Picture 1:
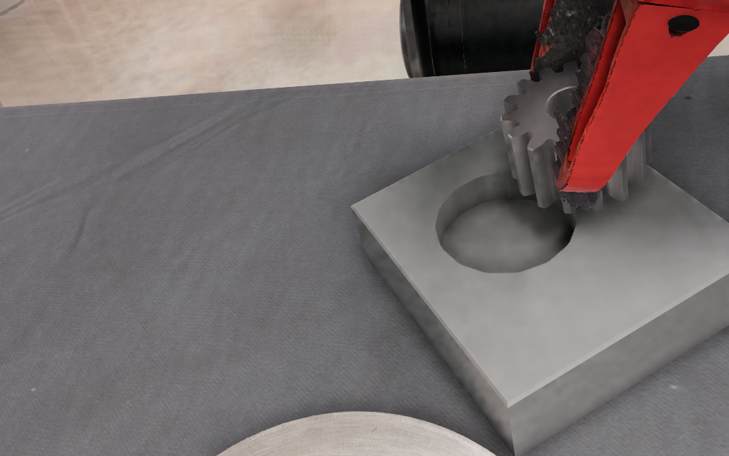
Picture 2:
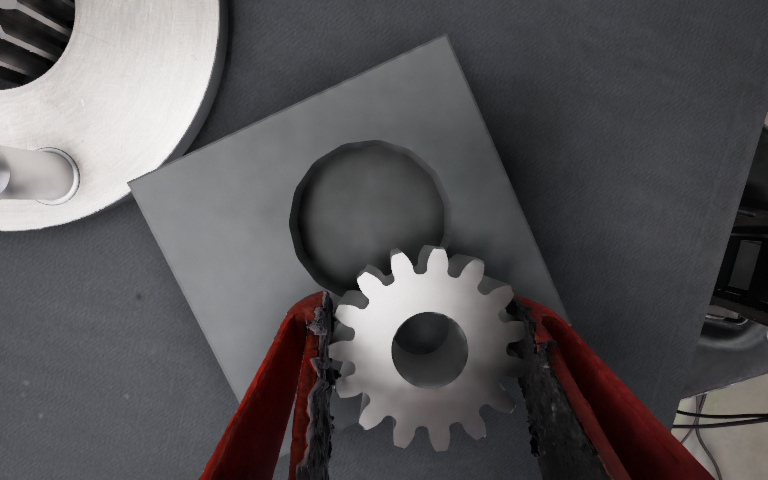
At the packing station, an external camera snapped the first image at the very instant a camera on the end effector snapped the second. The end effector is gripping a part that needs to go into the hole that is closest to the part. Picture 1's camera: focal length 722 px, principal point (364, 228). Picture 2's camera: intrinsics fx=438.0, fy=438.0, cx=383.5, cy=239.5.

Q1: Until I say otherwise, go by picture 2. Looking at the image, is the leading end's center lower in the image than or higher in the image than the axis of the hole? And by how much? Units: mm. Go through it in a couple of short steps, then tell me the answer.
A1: Leading end at (420, 325), hole at (371, 222)
Gap along the axis ≈ 5.4 mm
Pushed straight in, it lands at (418, 320)
Its miss has a component of 97.6 px toward the bottom of the picture
Scale that way ≈ 3.64 px/mm
Offset = 97.6 / 3.64 = 26.8 mm
Final answer: Lower, 26.8 mm

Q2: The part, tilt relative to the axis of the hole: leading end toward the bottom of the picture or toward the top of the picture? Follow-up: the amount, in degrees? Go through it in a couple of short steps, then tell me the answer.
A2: Leading end at (420, 325)
20 mm back along its center line: (427, 343)
If it were straight, that would be at (429, 351)
The difference has a component of 7.6 px toward the top of the picture
At about 4.49 px/mm, that's 7.6 / 4.49 = 1.7 mm
Its rear end leans asin(1.7 / 20) = 5° that way, so its leading end points toward the bottom of the picture
Final answer: Down, 5°

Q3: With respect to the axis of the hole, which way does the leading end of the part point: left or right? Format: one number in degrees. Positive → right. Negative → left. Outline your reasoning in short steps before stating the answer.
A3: Leading end at (420, 325)
20 mm back along its center line: (427, 343)
If it were straight, that would be at (429, 351)
The difference has a component of 2.1 px left
At about 4.59 px/mm, that's 2.1 / 4.59 = 0.5 mm
Its rear end leans asin(0.5 / 20) = 1° that way, so its leading end points right
Final answer: 1

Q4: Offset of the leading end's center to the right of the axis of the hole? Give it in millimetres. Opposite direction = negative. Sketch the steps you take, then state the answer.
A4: Leading end at (420, 325), hole at (371, 222)
Gap along the axis ≈ 5.4 mm
Pushed straight in, it lands at (418, 320)
Its miss has a component of 47.1 px right
Scale that way ≈ 3.67 px/mm
Offset = 47.1 / 3.67 = 12.8 mm
Final answer: 12.8
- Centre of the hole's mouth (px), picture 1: (504, 219)
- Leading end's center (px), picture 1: (580, 164)
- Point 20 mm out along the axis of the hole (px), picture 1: (499, 173)
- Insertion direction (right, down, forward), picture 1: [0.22, 0.68, 0.70]
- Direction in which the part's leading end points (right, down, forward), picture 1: [0.30, 0.64, 0.71]
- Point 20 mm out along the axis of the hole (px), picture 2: (370, 227)
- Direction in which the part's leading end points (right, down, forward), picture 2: [0.00, 0.00, 1.00]
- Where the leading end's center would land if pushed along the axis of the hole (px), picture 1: (580, 176)
